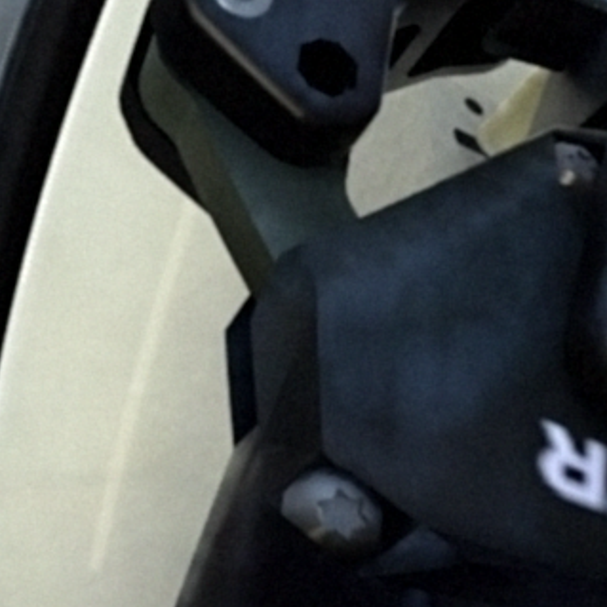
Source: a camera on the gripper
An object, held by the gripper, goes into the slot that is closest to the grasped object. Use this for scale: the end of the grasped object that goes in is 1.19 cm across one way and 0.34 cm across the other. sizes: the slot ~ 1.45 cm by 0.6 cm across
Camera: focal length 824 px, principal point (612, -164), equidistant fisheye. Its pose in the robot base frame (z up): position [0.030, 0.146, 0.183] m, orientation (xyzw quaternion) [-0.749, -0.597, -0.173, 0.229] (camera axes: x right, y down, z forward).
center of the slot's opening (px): (479, 146)
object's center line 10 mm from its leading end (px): (516, 128)

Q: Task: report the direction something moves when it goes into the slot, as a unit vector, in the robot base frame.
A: [0.58, -0.58, -0.57]

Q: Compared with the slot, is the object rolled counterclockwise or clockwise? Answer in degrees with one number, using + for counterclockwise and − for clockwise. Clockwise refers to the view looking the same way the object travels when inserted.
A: -19
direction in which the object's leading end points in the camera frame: [-0.61, 0.76, 0.22]
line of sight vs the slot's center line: 59°
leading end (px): (491, 154)
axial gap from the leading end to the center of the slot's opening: 2.8 mm

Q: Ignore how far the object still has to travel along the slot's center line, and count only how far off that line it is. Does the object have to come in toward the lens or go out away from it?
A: out

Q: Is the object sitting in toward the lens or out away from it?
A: in
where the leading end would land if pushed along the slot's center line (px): (484, 162)

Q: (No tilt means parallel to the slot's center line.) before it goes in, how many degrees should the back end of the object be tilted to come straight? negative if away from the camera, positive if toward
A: -5°
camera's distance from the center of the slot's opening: 19.7 cm
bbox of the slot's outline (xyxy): [453, 128, 504, 164]

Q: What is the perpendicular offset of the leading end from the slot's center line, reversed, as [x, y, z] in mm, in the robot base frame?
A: [-2.8, 1.2, -4.1]
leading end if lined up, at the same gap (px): (485, 139)
